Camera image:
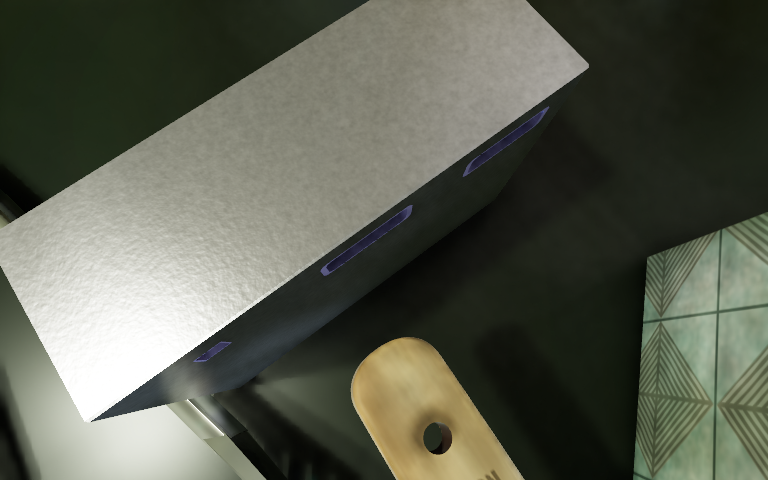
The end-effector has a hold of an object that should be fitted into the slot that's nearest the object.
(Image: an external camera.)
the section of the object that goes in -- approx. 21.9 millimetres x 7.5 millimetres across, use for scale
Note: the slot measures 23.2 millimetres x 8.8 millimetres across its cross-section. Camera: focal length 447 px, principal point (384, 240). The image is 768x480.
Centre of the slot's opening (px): (367, 240)
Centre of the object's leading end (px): (377, 348)
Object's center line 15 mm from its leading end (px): (415, 408)
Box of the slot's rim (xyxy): [325, 207, 407, 272]
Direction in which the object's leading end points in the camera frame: [-0.55, -0.81, 0.19]
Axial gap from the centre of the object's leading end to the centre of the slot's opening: 0.0213 m
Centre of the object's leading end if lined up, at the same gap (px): (423, 313)
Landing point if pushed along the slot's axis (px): (322, 272)
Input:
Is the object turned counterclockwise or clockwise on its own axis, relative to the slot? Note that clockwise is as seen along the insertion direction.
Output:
Clockwise
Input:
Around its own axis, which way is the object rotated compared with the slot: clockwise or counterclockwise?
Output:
Clockwise
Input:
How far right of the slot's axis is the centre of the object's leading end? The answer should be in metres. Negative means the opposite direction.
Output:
-0.0129
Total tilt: 3 deg
